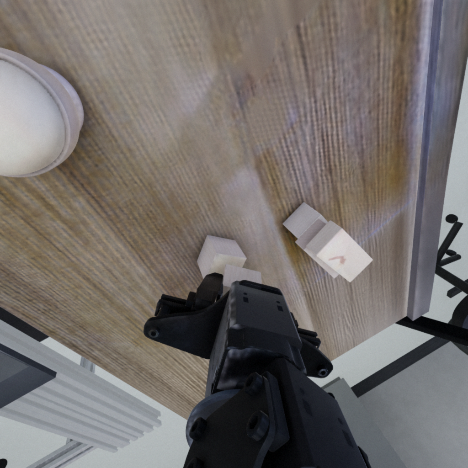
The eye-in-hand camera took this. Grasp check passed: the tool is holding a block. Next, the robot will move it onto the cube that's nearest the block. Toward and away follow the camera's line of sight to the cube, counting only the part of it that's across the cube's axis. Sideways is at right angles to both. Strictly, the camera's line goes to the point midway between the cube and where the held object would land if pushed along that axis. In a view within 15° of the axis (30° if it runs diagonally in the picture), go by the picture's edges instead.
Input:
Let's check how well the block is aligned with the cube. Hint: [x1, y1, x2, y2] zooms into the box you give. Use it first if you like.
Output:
[190, 220, 300, 330]
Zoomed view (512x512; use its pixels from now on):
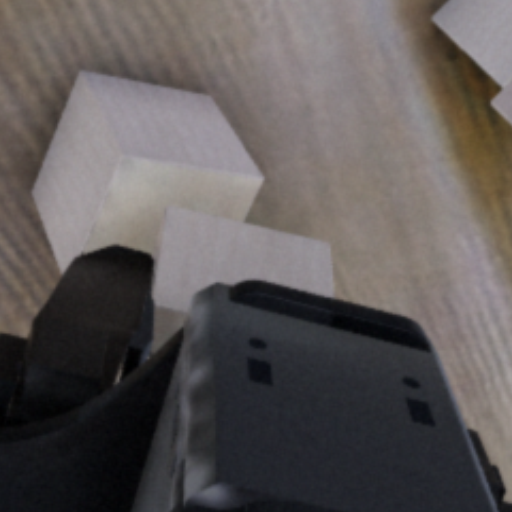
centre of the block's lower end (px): (228, 287)
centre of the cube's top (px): (166, 233)
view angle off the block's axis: 37°
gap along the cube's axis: 1.48 cm
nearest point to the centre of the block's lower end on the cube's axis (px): (192, 285)
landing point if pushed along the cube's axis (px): (201, 236)
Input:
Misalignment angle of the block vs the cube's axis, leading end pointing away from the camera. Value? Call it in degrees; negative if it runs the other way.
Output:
14
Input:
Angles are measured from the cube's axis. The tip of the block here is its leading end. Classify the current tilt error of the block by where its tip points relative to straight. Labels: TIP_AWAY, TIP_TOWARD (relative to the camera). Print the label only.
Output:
TIP_AWAY
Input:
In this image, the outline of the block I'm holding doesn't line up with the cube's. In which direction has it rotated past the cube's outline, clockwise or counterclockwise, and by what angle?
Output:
Counterclockwise, 9°.
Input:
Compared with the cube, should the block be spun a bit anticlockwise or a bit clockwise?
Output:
clockwise
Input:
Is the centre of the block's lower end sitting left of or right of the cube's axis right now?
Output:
right
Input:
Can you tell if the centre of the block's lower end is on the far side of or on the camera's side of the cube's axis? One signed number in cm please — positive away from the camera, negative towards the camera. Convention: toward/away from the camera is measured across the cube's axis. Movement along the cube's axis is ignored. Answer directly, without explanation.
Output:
0.46
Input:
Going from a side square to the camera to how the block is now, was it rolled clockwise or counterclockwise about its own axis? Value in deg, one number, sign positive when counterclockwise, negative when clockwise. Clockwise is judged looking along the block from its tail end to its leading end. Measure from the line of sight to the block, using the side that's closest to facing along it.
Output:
-11
